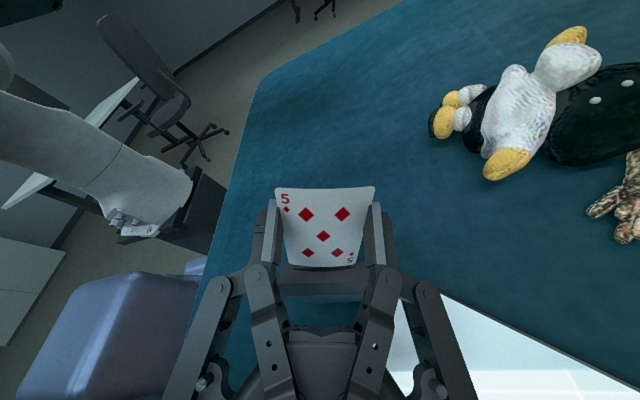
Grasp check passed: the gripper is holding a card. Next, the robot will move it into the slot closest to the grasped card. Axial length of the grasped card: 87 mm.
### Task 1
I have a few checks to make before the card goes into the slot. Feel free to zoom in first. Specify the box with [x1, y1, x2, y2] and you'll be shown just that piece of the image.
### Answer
[250, 170, 390, 310]
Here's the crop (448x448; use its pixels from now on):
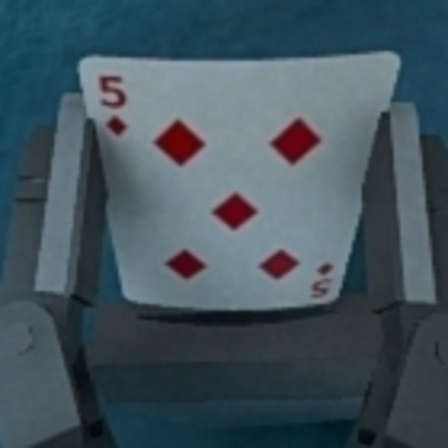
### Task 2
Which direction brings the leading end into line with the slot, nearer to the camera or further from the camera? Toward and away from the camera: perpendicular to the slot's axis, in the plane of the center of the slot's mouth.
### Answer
Further
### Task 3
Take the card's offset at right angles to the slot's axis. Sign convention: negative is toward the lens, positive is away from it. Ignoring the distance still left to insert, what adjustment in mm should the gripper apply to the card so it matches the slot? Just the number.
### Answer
2.0
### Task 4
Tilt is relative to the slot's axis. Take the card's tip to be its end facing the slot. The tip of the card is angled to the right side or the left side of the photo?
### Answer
It is angled to the left side.
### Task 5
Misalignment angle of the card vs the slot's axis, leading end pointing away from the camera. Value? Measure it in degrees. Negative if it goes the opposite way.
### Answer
0
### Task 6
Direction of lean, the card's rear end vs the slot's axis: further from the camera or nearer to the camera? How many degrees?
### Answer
0°
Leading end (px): [230, 305]
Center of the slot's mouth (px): [237, 318]
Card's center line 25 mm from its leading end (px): [233, 253]
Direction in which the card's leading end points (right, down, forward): [-0.01, 0.70, 0.71]
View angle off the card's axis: 27°
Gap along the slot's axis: 12.4 mm
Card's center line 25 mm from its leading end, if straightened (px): [225, 254]
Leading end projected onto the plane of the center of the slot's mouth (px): [233, 326]
